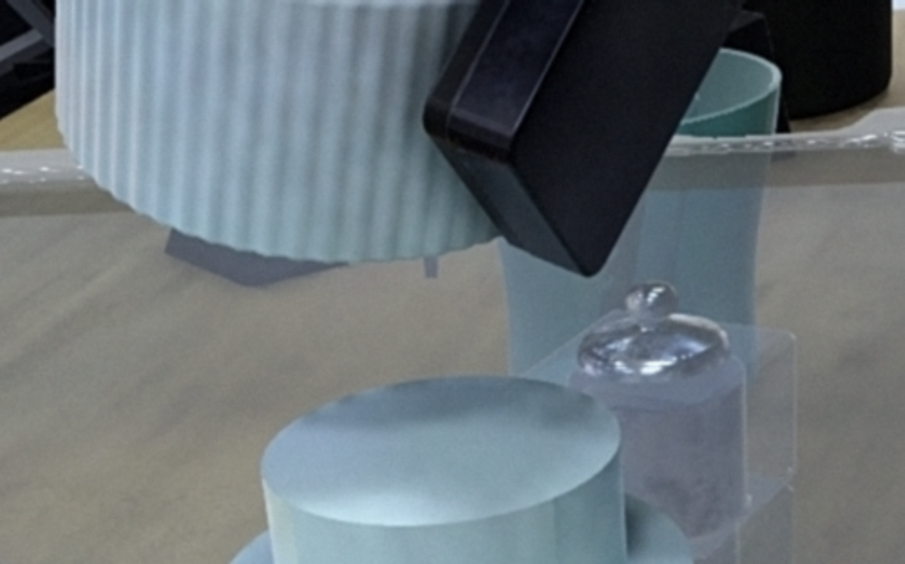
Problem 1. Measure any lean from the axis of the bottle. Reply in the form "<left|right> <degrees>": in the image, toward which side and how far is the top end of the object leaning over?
right 11
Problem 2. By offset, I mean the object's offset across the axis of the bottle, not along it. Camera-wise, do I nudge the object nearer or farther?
nearer
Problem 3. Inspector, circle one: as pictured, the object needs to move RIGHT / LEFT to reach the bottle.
Right
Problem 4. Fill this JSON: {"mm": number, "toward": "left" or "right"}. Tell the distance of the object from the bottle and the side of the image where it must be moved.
{"mm": 6, "toward": "right"}
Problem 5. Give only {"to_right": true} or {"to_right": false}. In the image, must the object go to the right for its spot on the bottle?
{"to_right": true}
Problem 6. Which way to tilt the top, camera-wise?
Away from the camera.
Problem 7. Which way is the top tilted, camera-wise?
Toward the camera.
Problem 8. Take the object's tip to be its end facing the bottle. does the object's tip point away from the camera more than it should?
yes
